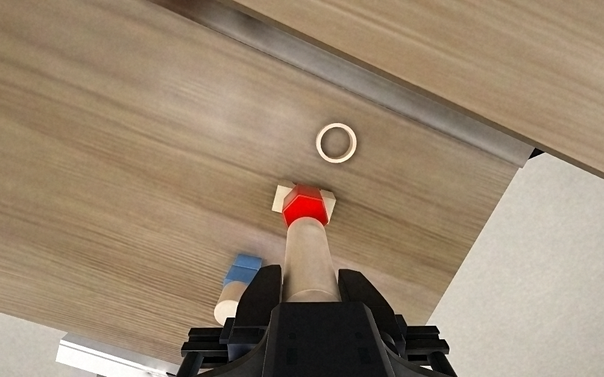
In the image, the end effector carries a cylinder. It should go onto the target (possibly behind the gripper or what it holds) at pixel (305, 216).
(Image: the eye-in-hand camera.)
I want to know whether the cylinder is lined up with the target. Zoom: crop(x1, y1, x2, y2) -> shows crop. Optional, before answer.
crop(220, 170, 390, 340)
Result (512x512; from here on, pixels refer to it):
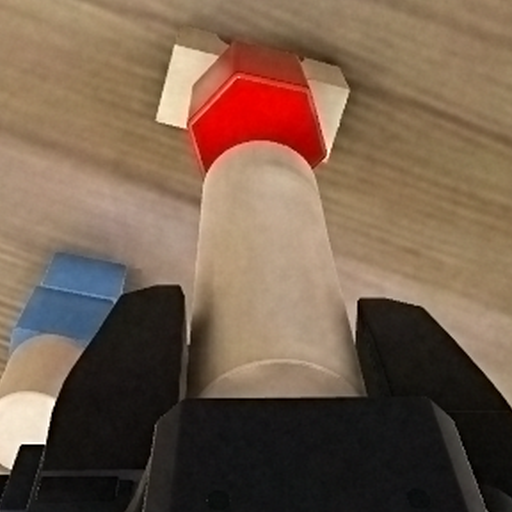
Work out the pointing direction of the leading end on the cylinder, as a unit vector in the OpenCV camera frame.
[-0.02, -0.26, 0.96]
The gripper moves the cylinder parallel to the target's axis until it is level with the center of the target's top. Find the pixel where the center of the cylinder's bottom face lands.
(257, 155)
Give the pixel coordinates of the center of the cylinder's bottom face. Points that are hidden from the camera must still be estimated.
(259, 191)
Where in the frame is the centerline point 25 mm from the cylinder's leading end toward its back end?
(264, 239)
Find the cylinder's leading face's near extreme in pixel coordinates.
(255, 138)
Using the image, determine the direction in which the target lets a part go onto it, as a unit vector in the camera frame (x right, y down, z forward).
[-0.02, -0.26, 0.97]
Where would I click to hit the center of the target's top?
(257, 141)
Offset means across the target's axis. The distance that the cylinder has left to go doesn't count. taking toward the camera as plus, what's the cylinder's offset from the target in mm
-4.4 mm
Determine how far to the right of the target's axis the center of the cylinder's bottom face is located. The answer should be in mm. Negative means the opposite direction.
-0.4
